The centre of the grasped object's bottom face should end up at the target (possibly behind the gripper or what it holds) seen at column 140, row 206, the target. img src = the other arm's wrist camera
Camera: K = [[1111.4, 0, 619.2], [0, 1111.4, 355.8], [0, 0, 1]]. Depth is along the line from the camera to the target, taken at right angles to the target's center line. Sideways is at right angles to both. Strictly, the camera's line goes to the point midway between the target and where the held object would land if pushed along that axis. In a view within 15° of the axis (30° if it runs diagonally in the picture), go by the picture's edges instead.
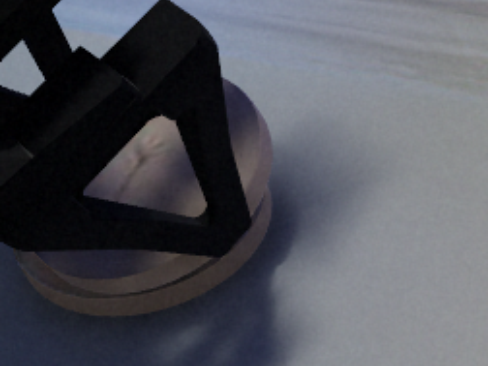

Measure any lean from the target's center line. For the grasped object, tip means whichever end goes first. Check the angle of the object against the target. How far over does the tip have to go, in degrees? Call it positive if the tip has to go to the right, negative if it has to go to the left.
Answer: -14°

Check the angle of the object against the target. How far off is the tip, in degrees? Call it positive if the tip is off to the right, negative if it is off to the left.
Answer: +14°

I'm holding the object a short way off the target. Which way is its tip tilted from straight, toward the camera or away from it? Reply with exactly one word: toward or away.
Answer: away

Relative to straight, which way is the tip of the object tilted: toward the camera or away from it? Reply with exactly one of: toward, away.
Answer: away

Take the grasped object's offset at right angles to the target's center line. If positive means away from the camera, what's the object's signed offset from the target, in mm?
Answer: -5.7 mm

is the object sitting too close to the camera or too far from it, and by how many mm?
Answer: too close to the camera, 5.7 mm

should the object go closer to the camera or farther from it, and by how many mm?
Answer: farther from the camera, 5.7 mm

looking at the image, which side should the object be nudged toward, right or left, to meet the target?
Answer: left

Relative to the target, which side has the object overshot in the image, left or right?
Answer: Right
